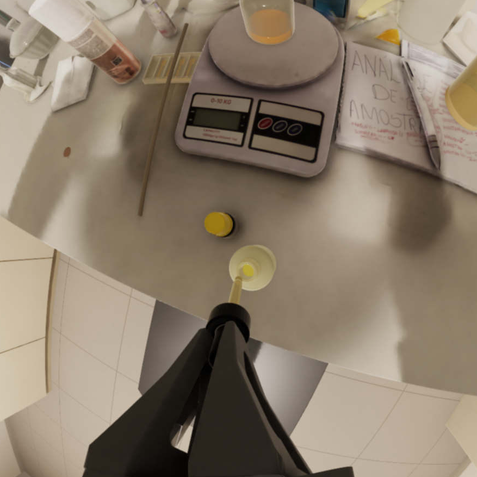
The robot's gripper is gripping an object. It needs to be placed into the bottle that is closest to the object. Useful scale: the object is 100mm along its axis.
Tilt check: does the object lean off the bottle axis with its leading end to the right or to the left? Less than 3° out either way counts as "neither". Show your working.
Leading end at x=238, y=278
50 mm back along its center line: x=232, y=310
If it were straight, that would be at x=222, y=289
The difference has a component of 8.8 px to the right
At about 1.67 px/mm, that's 8.8 / 1.67 = 5.3 mm
Its rear end leans asin(5.3 / 50) = 6° that way, so its leading end points to the left
Final answer: left
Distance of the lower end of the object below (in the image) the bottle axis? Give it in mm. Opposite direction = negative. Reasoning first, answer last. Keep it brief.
Leading end at x=238, y=278, bottle at x=246, y=271
Gap along the axis ≈ 2.7 mm
Pushed straight in, it lands at x=239, y=277
Its miss has a component of 6.2 px toward the bottom of the picture
Scale that way ≈ 1.28 px/mm
Offset = 6.2 / 1.28 = 4.8 mm
Final answer: 4.8
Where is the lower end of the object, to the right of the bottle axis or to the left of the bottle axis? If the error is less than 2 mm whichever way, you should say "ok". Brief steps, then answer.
Leading end at x=238, y=278, bottle at x=246, y=271
Gap along the axis ≈ 2.7 mm
Pushed straight in, it lands at x=239, y=277
Its miss has a component of 6.9 px to the left
Scale that way ≈ 1.28 px/mm
Offset = 6.9 / 1.28 = 5.4 mm
Final answer: left
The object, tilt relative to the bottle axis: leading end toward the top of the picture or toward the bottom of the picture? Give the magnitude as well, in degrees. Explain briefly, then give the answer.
Leading end at x=238, y=278
50 mm back along its center line: x=232, y=310
If it were straight, that would be at x=222, y=289
The difference has a component of 21.0 px toward the bottom of the picture
At about 1.66 px/mm, that's 21.0 / 1.66 = 12.7 mm
Its rear end leans asin(12.7 / 50) = 15° that way, so its leading end points toward the top of the picture
Final answer: 15° up
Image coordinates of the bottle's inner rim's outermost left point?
x=239, y=271
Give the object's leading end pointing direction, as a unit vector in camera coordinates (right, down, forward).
[0.12, -0.28, 0.95]
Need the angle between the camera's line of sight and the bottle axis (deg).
11
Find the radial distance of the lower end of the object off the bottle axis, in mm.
7.2
